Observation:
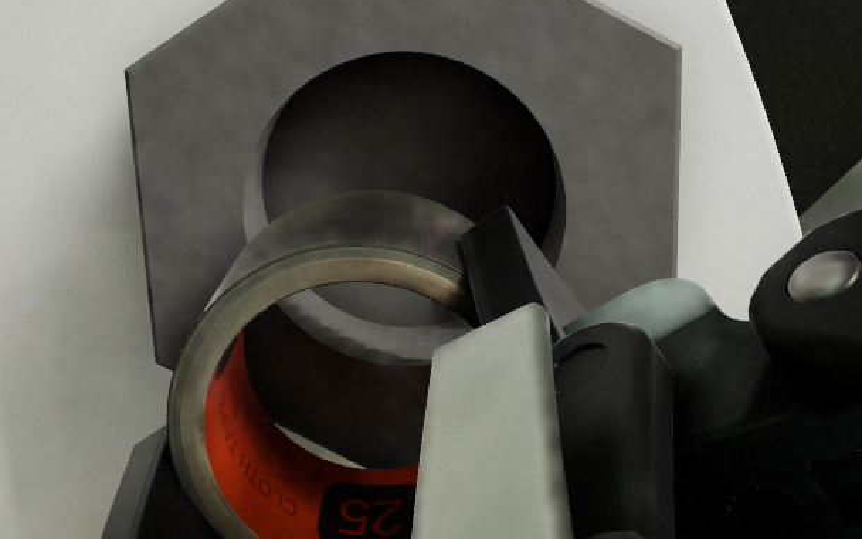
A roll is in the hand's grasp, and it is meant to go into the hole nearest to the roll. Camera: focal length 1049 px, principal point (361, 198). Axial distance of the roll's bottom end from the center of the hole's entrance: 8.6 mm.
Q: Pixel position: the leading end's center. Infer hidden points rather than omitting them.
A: (374, 348)
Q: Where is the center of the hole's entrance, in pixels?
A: (402, 214)
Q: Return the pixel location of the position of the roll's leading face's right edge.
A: (536, 378)
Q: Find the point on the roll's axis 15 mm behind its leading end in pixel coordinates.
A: (366, 393)
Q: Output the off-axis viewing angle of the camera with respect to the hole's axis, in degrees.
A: 15 deg
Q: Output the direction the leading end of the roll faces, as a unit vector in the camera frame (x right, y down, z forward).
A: [0.07, -0.24, 0.97]
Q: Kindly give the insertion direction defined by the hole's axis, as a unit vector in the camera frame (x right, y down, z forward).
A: [0.08, -0.25, 0.97]
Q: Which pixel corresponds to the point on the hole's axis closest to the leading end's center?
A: (399, 231)
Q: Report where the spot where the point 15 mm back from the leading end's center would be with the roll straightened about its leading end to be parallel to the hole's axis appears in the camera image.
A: (365, 394)
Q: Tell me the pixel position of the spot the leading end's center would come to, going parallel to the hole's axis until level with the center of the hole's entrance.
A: (378, 326)
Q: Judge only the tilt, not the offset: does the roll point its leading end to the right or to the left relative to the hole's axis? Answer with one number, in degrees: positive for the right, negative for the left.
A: -1
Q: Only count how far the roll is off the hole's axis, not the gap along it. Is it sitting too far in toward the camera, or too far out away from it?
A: Too far out away from it
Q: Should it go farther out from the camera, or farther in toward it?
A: Farther in toward the camera, 17.5 mm.
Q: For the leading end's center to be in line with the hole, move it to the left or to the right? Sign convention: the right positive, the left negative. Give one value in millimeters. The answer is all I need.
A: 0.6
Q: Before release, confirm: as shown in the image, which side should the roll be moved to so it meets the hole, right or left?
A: Right
